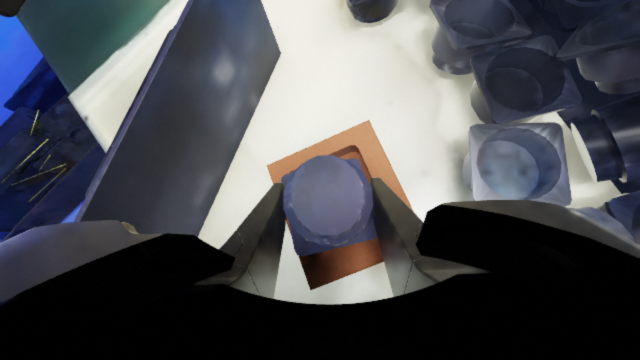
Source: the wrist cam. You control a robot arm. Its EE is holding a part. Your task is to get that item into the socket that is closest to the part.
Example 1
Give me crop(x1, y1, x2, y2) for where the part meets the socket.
crop(220, 100, 480, 360)
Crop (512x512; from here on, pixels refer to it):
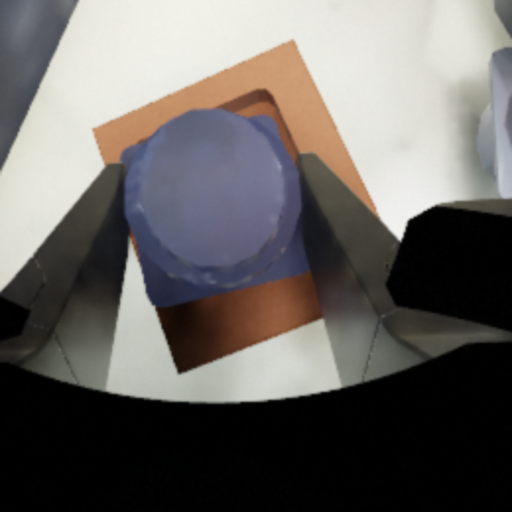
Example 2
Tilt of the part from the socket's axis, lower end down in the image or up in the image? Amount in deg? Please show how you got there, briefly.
Lower end at [214, 208]
20 mm back along its center line: [211, 193]
If it were straight, that would be at [200, 198]
The difference has a component of 5.1 px up in the image
At about 4.4 px/mm, that's 5.1 / 4.4 = 1.2 mm
Its top leans asin(1.2 / 20) = 3° that way, so its lower end points down in the image
=> Down, 3 deg
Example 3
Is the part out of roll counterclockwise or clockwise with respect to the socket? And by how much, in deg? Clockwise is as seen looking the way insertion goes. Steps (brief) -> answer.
Across its lower end, its midline runs from [134, 227] to [293, 189]
Matched to the socket, that would run from [137, 238] to [289, 178]
So it's rolled about 8° clockwise
=> Clockwise, 8 deg
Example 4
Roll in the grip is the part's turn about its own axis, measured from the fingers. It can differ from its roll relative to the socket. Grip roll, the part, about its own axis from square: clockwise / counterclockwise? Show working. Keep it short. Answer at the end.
Across its lower end, its midline runs from [134, 227] to [293, 189]
Square in the fingers, that would run from [132, 212] to [296, 203]
So it's rolled about 11° counterclockwise
=> Counterclockwise
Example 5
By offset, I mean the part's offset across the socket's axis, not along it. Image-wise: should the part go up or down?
Up
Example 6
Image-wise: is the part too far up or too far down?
Too far down
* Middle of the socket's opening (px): [225, 184]
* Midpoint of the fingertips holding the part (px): [206, 173]
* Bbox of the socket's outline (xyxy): [127, 84, 334, 291]
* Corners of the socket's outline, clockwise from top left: [127, 145], [267, 84], [334, 228], [181, 291]
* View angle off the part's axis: 10 deg
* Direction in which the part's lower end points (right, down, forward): [0.06, 0.26, 0.96]
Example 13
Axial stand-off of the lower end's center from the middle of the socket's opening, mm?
Unclear when looking along the axis: about 1 to 16 mm. A side view would help.
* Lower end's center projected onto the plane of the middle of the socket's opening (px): [217, 210]
